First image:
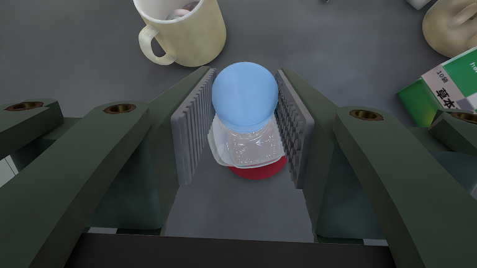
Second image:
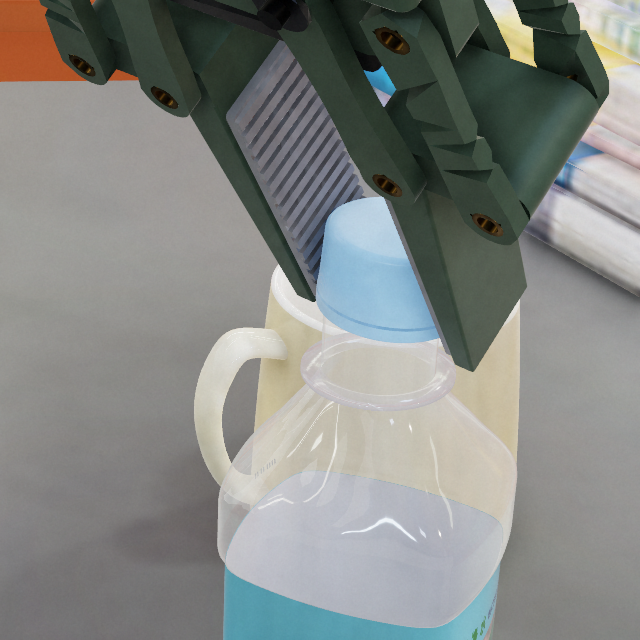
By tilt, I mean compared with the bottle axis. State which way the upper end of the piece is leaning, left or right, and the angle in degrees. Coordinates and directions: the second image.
Right, 4 degrees

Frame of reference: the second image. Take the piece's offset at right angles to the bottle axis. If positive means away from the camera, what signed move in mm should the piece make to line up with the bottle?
-1.3 mm

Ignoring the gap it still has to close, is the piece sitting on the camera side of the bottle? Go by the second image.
No

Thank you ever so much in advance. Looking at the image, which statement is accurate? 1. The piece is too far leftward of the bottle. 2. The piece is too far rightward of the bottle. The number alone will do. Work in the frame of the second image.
2

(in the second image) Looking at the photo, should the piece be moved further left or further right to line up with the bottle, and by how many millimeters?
Further left, 1.4 mm

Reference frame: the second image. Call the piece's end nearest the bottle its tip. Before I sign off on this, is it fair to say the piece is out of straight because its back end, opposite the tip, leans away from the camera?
No
